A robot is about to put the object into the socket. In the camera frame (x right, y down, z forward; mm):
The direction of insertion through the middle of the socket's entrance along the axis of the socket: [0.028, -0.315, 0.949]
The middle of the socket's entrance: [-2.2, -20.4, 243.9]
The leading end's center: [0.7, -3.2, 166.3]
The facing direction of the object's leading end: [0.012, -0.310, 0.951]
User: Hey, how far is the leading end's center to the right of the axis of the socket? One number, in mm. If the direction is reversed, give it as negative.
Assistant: 5.1
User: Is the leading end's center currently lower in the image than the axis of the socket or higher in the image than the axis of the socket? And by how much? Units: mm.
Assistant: higher, 8.1 mm
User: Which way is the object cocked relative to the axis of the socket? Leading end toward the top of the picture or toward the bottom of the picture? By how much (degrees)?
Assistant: 0°
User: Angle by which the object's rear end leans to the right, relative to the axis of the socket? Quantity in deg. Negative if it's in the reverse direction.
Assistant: 1
